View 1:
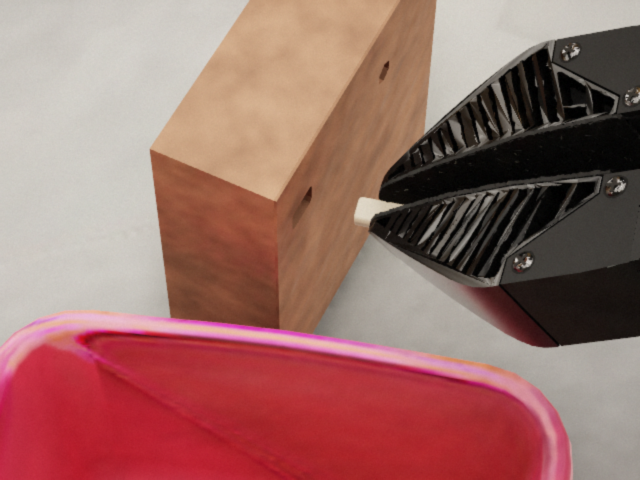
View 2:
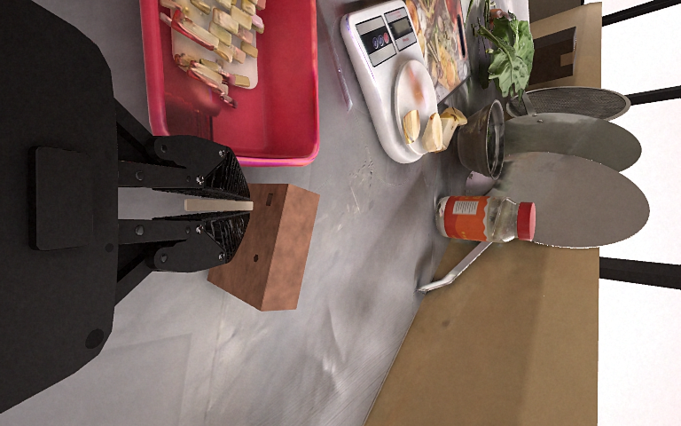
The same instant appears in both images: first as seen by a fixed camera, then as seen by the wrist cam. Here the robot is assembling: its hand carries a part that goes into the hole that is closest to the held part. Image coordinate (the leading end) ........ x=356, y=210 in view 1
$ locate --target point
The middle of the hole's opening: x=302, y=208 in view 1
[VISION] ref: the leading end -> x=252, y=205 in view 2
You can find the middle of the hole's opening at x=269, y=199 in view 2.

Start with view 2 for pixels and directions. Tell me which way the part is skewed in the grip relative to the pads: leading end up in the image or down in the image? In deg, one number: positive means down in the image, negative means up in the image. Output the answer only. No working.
0
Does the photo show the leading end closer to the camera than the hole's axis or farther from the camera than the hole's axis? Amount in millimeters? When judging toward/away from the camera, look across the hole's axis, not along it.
3.4 mm farther
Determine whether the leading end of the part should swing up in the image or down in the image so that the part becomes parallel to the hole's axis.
down
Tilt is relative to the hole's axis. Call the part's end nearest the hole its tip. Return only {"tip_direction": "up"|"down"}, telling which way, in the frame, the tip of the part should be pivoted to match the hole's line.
{"tip_direction": "down"}
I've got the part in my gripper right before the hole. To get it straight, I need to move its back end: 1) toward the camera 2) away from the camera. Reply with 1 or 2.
2
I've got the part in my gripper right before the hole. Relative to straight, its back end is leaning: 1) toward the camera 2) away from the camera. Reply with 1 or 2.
1
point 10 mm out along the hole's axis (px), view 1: x=340, y=223
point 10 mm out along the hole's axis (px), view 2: x=258, y=196
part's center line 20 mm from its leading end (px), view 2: x=226, y=205
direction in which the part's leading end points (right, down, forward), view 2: [0.65, -0.01, 0.76]
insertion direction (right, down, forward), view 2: [0.64, 0.21, 0.74]
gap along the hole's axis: 10.6 mm
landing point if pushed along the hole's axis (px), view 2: x=264, y=208
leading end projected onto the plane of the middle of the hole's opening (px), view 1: x=316, y=194
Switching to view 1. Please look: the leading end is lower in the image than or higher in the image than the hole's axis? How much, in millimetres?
4.3 mm higher
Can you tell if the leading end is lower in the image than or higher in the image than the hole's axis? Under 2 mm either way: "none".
higher
